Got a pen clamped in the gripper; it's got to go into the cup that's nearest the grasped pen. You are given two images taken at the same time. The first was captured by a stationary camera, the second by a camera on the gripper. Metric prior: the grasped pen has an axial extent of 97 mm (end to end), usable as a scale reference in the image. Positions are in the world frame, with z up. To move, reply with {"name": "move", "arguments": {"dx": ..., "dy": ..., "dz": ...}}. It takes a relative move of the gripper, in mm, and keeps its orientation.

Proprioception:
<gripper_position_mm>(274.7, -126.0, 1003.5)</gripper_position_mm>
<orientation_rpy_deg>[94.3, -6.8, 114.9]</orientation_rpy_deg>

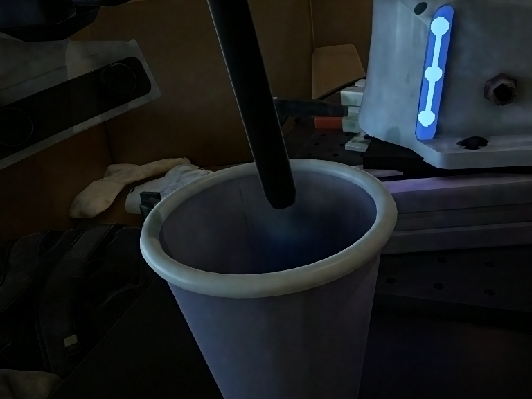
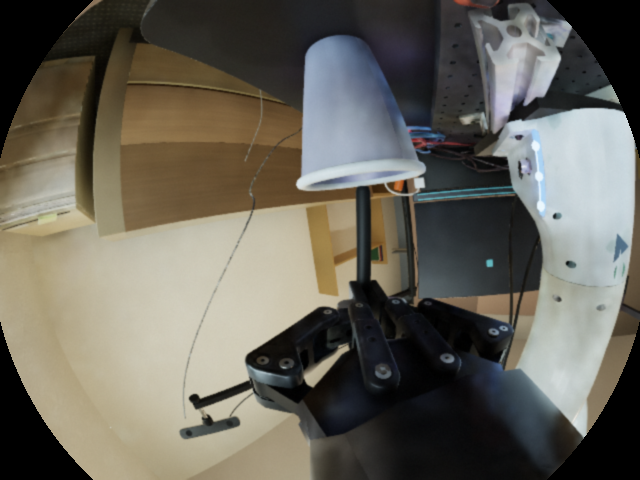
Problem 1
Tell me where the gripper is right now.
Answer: (274.7, -126.0, 1003.5)

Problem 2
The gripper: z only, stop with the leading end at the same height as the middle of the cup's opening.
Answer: {"name": "move", "arguments": {"dx": 0.0, "dy": 0.0, "dz": -3.2}}

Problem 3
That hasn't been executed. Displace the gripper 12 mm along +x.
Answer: {"name": "move", "arguments": {"dx": 12.0, "dy": 0.0, "dz": 0.0}}
